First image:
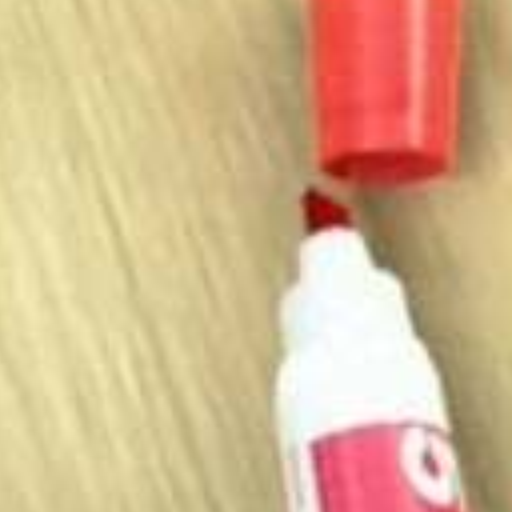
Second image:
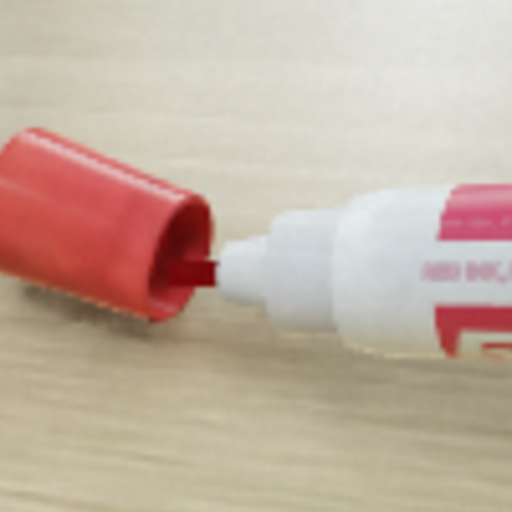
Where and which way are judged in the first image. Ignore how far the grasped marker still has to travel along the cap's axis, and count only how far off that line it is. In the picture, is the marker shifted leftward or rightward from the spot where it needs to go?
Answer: It's shifted leftward.

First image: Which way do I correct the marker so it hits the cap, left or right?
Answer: right

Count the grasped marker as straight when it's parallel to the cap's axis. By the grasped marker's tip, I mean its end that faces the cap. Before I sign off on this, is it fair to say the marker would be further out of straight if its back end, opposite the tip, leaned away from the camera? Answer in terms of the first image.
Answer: No

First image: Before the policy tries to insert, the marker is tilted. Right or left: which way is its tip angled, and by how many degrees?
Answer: Left, 8.8 degrees

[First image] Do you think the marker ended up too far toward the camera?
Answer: Yes

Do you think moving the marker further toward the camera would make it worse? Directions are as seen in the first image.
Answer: Yes

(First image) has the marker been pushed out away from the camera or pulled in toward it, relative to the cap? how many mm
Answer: pulled in toward the camera, 3.1 mm
